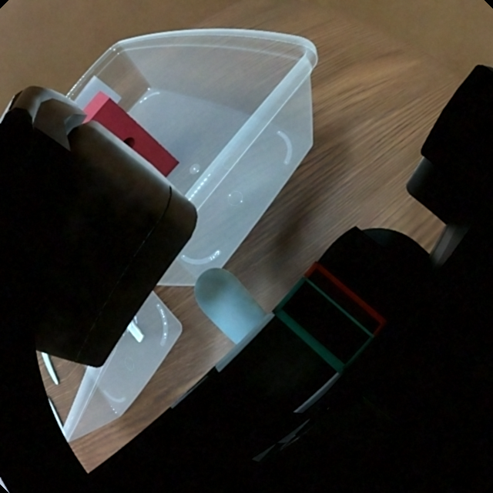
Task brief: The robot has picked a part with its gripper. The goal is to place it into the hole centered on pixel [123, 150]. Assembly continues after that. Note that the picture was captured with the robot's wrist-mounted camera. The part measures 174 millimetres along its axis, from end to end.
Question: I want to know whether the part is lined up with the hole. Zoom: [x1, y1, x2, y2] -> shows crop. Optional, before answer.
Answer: [10, 90, 270, 350]
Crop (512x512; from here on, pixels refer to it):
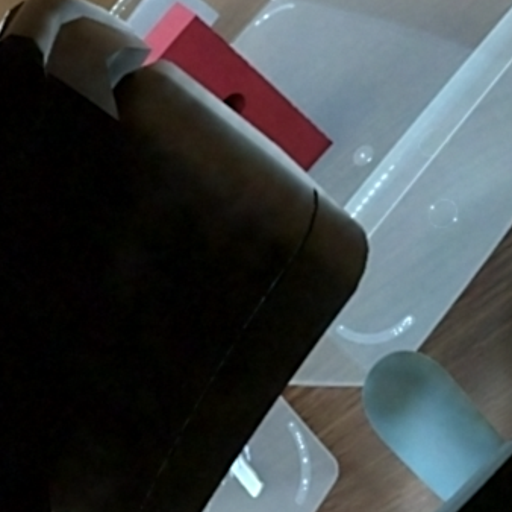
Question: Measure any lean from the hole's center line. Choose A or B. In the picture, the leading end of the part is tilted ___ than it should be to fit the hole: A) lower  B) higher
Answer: B
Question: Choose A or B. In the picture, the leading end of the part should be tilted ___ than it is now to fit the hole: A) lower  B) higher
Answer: A
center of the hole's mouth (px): (222, 118)
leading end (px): (376, 363)
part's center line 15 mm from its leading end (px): (417, 409)
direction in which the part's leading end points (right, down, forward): [-0.68, -0.68, 0.27]
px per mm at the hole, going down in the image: 1.9
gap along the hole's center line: 141 mm
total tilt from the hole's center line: 6°
